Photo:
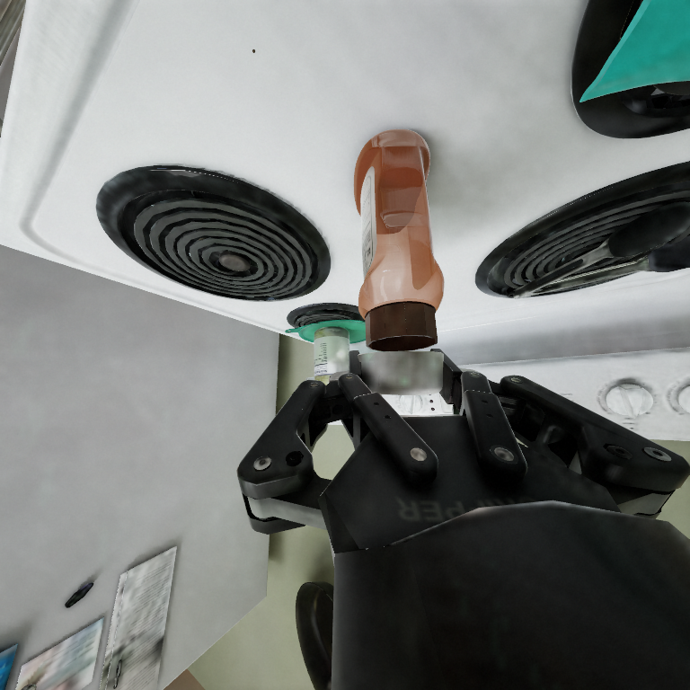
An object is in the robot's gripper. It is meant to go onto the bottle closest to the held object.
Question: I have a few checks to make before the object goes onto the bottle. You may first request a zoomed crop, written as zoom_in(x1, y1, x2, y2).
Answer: zoom_in(340, 290, 470, 420)
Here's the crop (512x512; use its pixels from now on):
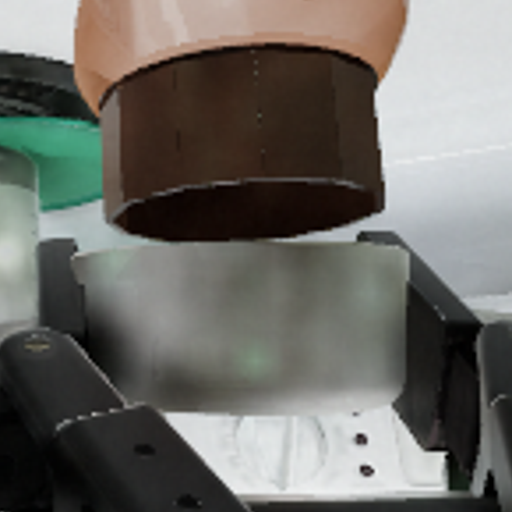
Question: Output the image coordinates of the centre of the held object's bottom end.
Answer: (232, 255)
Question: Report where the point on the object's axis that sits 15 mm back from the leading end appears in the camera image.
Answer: (234, 346)
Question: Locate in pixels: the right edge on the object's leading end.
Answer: (406, 251)
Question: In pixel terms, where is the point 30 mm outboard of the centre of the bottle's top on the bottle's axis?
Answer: (254, 393)
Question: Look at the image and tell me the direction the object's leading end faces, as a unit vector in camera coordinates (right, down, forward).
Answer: [0.00, -0.99, 0.12]
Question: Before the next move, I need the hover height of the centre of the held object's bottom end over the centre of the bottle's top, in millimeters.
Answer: 7.7
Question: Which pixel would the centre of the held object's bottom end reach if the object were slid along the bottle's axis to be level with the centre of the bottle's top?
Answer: (229, 210)
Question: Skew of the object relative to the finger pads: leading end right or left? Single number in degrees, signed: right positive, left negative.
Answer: +1
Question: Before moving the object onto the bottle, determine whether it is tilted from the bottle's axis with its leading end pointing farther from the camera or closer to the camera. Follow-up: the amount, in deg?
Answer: 7 degrees closer
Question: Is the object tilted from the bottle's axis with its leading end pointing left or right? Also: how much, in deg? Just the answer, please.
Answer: 2 degrees right
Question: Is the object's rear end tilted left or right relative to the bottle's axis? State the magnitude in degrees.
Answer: 2 degrees left
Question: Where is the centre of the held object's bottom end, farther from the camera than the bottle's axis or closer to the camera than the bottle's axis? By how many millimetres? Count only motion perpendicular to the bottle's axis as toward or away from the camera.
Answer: Can't tell exactly from this view: probably between 14.0 mm closer and 2.0 mm closer. A closer look or another angle would help.
